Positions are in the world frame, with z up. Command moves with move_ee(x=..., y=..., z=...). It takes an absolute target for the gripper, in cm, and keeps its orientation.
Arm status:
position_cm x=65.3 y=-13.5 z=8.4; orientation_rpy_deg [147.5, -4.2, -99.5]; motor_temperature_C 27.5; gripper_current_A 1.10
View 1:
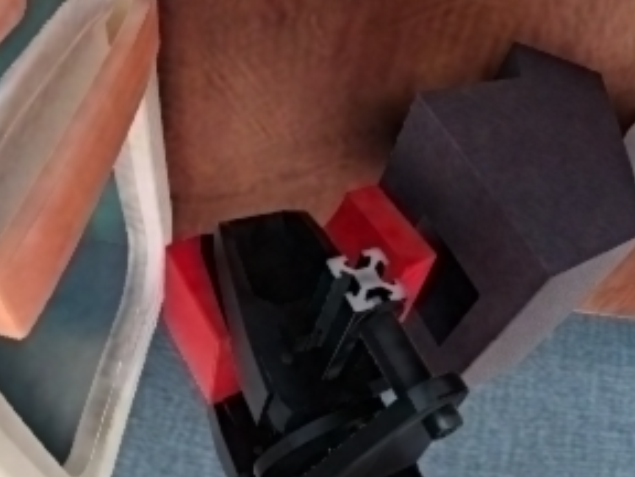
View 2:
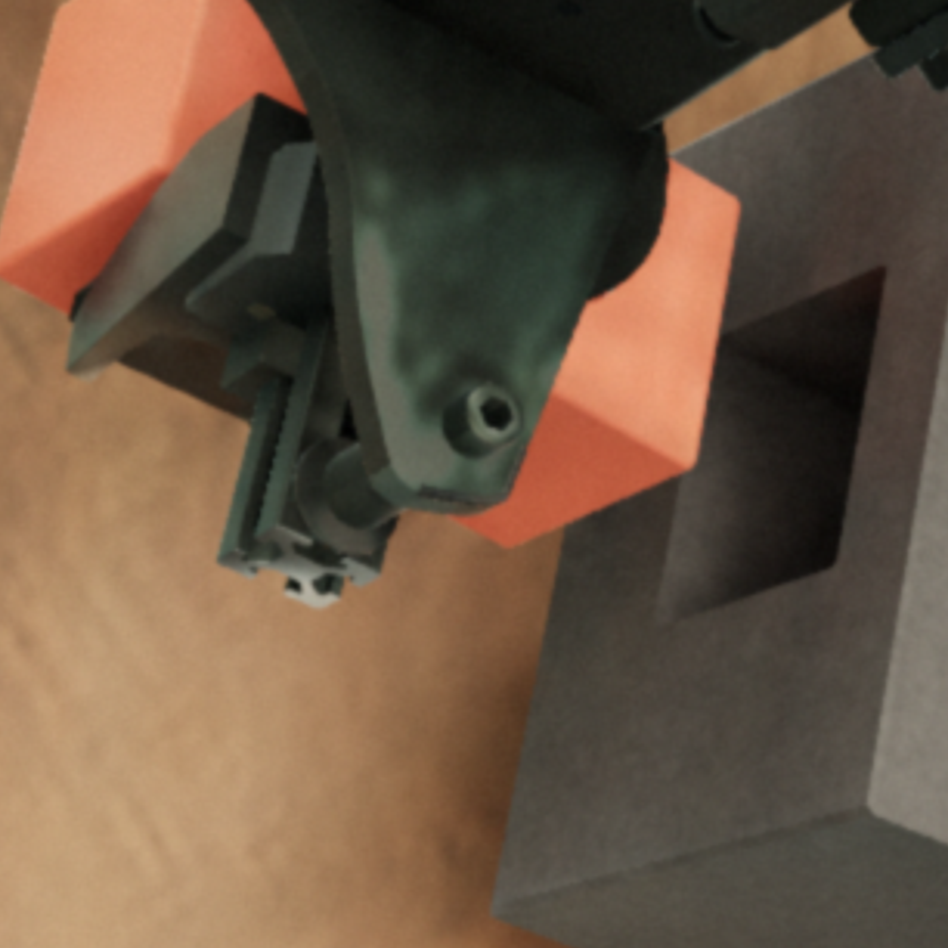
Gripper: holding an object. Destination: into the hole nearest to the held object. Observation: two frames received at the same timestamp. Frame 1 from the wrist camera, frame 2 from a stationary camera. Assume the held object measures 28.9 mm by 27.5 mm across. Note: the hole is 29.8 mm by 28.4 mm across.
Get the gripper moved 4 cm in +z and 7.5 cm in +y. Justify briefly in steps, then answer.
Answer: Now at x=65.3 y=-13.5 z=8.4
Move by x=0.0 y=7.5 z=4.0
x: 65.3 + 0.0 = 65.3
y: -13.5 + 7.5 = -6.0
z: 8.4 + 4.0 = 12.4
Answer: move_ee(x=65.3, y=-6.0, z=12.4)
